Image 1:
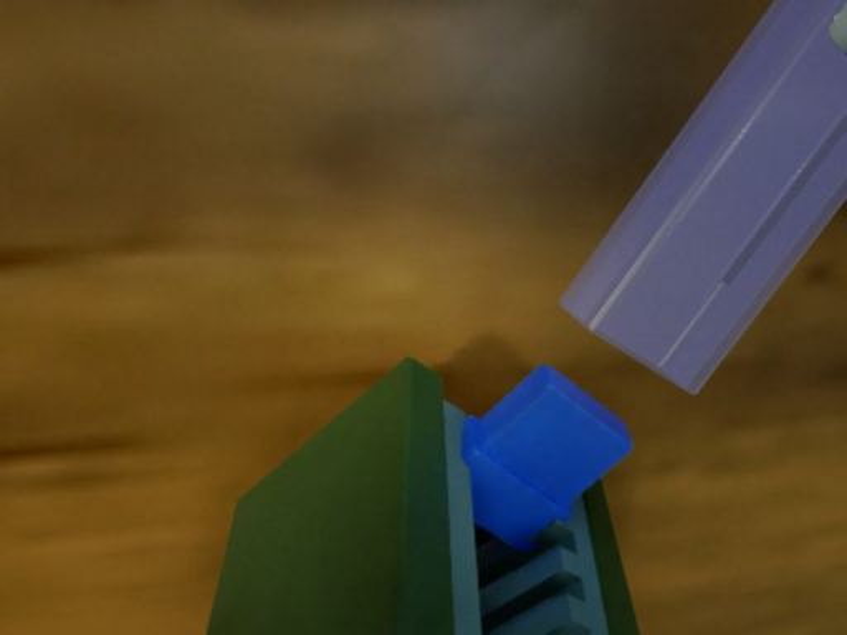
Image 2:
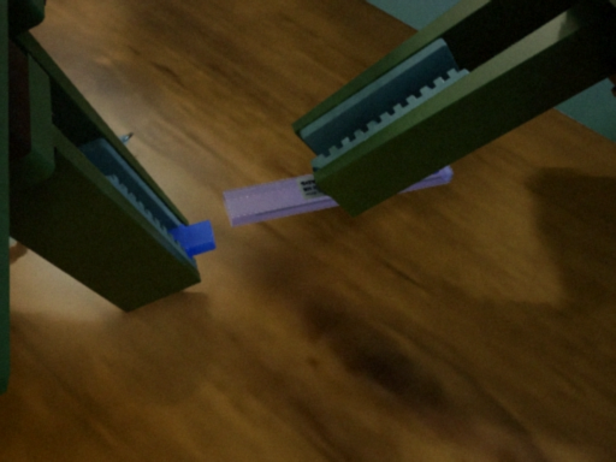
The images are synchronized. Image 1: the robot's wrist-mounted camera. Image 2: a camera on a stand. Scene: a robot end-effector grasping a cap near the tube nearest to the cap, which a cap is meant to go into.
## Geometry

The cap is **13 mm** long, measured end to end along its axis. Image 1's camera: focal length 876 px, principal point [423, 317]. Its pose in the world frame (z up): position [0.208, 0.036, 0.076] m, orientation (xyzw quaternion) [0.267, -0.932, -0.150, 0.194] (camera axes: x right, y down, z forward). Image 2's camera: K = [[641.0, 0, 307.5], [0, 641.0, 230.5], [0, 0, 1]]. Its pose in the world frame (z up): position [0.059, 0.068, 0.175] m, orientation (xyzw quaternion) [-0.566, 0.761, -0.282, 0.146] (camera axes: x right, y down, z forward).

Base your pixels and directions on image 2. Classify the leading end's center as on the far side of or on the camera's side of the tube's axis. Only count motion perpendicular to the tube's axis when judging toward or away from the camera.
far side

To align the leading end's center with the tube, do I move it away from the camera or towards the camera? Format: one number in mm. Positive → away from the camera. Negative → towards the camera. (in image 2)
-1.4

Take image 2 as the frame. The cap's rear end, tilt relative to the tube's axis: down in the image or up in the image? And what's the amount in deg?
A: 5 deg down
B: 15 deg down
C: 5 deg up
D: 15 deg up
A

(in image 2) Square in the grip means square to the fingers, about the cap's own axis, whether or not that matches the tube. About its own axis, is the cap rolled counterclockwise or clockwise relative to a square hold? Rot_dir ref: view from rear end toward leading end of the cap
counterclockwise

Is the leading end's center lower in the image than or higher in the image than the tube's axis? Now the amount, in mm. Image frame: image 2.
lower, 6.2 mm

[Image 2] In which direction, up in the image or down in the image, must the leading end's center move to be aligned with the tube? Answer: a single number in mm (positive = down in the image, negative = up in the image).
-6.2

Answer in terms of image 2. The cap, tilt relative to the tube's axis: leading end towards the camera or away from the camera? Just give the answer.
towards

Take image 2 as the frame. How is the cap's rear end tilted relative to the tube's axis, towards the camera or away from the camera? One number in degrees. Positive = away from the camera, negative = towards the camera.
+13

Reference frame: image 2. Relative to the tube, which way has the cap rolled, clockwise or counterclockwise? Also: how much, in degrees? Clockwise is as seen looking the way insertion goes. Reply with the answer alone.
counterclockwise, 8 deg

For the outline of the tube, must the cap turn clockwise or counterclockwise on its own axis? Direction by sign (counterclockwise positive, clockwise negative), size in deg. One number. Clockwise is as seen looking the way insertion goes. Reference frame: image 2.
-8
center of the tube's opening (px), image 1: [626, 349]
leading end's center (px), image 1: [590, 404]
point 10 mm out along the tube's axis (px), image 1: [539, 467]
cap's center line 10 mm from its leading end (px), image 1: [497, 485]
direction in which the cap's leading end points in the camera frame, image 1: [0.65, -0.67, -0.35]
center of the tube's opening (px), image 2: [227, 209]
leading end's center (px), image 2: [212, 234]
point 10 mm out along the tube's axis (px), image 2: [192, 216]
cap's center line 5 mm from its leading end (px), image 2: [195, 239]
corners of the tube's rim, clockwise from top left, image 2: [223, 192], [231, 218], [231, 225], [223, 200]
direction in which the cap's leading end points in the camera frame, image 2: [0.96, -0.29, 0.04]
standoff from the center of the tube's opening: 5.4 mm
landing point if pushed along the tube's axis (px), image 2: [230, 230]
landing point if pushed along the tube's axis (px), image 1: [633, 346]
